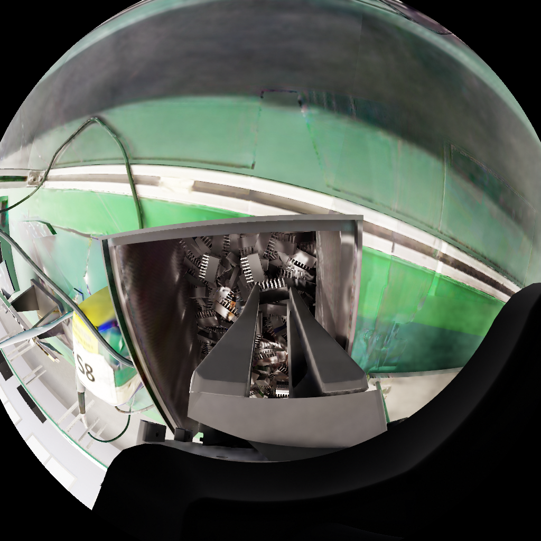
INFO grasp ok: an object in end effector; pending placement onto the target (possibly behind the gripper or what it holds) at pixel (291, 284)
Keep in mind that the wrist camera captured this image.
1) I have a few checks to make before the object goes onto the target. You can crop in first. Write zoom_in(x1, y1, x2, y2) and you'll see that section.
zoom_in(230, 230, 330, 330)
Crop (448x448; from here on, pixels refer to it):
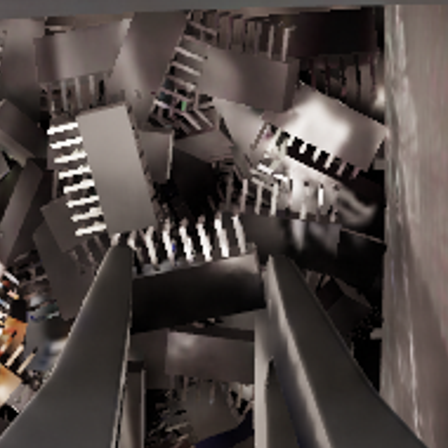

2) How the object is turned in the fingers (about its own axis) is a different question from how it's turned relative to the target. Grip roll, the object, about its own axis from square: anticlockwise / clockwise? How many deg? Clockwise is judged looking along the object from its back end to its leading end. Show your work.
Across its leading end, its midline runs from (121, 279) to (256, 251)
Square in the fingers, that would run from (118, 257) to (257, 273)
So it's rolled about 19° anticlockwise
Answer: anticlockwise, 19°

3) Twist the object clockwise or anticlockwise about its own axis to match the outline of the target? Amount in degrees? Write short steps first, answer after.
Across its leading end, its midline runs from (121, 279) to (256, 251)
Matched to the target, that would run from (118, 256) to (257, 273)
So it's rolled about 20° anticlockwise
Answer: clockwise, 20°

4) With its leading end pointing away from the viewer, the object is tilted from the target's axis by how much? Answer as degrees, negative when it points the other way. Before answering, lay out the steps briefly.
If it were straight, the object would be seen about 20° from end-on
It's seen about 21° from end-on
Its back end leans 21 - 20 = 1° away from the viewer, so its leading end points toward the viewer
Answer: -1
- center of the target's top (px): (276, 242)
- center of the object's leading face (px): (187, 265)
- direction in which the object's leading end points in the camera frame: [0.09, -0.27, 0.96]
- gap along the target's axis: 19.3 mm
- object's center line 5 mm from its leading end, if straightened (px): (184, 277)
